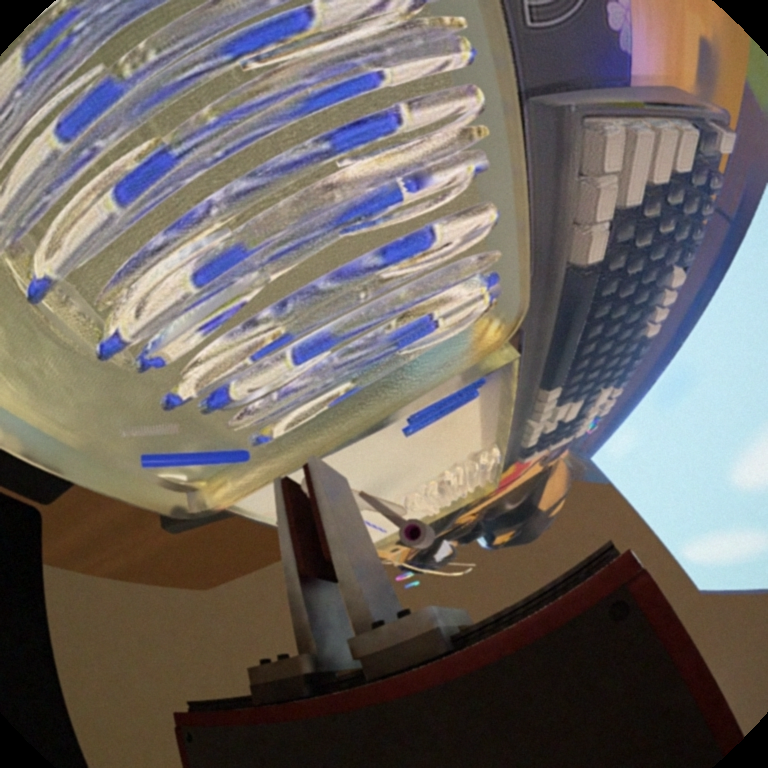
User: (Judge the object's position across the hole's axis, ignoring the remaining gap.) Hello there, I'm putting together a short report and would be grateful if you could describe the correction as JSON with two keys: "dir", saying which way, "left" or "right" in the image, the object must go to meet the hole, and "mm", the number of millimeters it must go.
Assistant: {"dir": "right", "mm": 1.6}

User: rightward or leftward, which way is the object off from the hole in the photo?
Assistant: leftward

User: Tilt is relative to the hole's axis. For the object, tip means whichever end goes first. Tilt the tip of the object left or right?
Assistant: Left

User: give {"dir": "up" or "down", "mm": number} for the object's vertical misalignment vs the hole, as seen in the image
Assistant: {"dir": "up", "mm": 13.6}

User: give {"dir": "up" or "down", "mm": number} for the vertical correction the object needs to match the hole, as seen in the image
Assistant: {"dir": "down", "mm": 13.6}

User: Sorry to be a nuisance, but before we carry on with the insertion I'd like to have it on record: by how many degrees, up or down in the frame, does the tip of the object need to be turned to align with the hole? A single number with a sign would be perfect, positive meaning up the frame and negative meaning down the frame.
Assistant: -3.1°

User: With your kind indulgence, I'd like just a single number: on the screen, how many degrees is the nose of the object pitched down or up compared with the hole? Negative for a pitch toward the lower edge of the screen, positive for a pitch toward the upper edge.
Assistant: +3.1°

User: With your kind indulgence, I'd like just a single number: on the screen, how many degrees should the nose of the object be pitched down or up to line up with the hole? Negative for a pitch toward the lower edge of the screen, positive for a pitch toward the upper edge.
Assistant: -3.1°
